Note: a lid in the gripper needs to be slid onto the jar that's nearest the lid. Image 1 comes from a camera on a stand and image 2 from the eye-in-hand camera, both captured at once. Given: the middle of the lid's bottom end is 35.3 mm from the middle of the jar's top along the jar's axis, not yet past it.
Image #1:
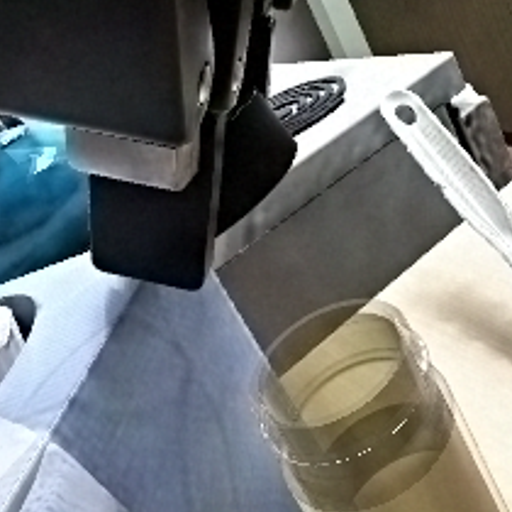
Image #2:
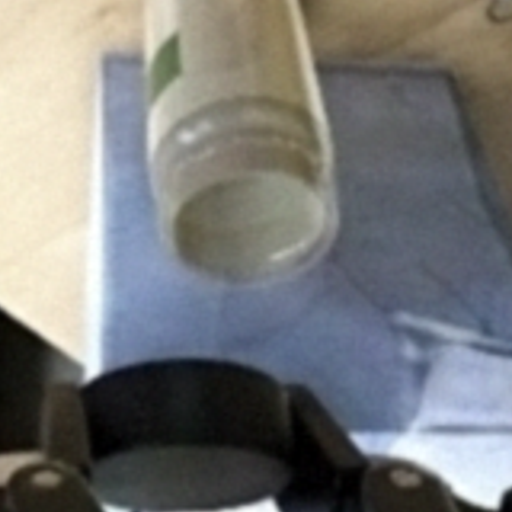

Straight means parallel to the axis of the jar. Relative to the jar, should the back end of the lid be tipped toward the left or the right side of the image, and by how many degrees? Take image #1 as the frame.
Toward the right side, 8 degrees
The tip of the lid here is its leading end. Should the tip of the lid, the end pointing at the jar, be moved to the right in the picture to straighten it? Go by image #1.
No
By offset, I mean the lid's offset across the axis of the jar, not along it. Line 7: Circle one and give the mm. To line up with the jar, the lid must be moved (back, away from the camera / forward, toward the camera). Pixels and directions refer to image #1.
Forward, toward the camera, 18 mm
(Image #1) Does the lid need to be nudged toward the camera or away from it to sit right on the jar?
Toward it
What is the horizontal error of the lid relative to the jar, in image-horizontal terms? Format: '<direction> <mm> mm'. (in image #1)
left 4 mm
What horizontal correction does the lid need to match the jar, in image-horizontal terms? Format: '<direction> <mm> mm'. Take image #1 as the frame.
right 4 mm
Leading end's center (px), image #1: (219, 199)
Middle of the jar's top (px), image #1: (327, 357)
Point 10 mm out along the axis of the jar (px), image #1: (306, 319)
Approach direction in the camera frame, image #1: [0.43, 0.85, 0.31]
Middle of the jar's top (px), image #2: (247, 234)
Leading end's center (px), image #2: (177, 405)
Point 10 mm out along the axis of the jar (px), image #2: (252, 270)
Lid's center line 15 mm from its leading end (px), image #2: (182, 479)
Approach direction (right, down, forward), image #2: [0.03, -0.79, 0.61]
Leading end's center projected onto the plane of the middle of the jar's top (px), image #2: (170, 268)
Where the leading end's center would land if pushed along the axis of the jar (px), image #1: (289, 324)
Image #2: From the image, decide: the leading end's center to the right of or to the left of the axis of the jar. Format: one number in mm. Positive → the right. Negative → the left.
-17
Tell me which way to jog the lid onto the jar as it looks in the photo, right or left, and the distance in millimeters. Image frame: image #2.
Right, 17 millimeters
